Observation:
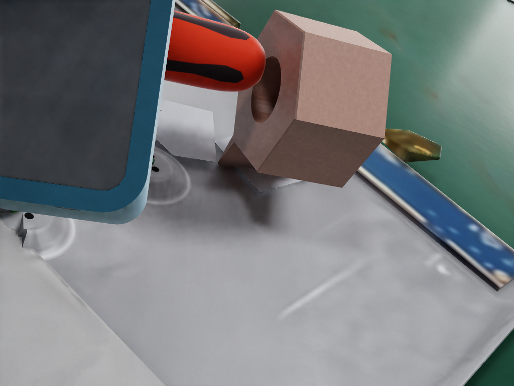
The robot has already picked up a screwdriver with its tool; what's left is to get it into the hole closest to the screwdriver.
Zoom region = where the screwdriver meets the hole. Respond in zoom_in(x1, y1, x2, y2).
zoom_in(160, 0, 340, 180)
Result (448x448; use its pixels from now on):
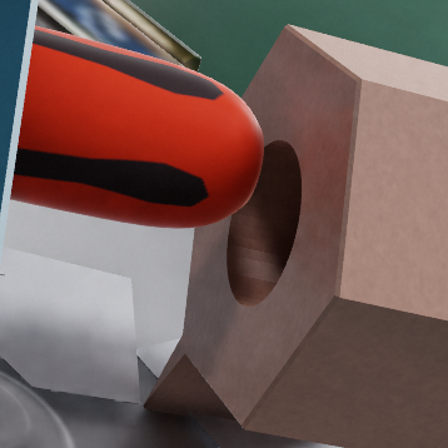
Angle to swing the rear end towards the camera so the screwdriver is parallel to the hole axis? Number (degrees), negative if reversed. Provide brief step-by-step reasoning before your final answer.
Leading end at (254, 167)
30 mm back along its center line: (72, 125)
If it were straight, that would be at (76, 125)
The difference has a component of 4.8 px away from the camera
At about 2.04 px/mm, that's 4.8 / 2.04 = 2.4 mm
Its rear end leans asin(2.4 / 30) = 5° that way, so its leading end points towards the camera
So: +5
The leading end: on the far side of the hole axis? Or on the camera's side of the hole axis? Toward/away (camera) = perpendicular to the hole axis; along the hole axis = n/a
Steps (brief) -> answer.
Leading end at (254, 167), hole at (263, 223)
Gap along the axis ≈ 4.2 mm
Pushed straight in, it lands at (277, 173)
Its miss has a component of 3.1 px towards the camera
Scale that way ≈ 2.49 px/mm
Offset = 3.1 / 2.49 = 1.2 mm
So: Camera's side
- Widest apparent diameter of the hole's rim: 170 px
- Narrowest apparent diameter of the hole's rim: 67 px
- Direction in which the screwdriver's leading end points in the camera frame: [0.93, 0.17, 0.33]
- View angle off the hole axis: 67 degrees
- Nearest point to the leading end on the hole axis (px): (239, 218)
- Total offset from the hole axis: 8.3 mm
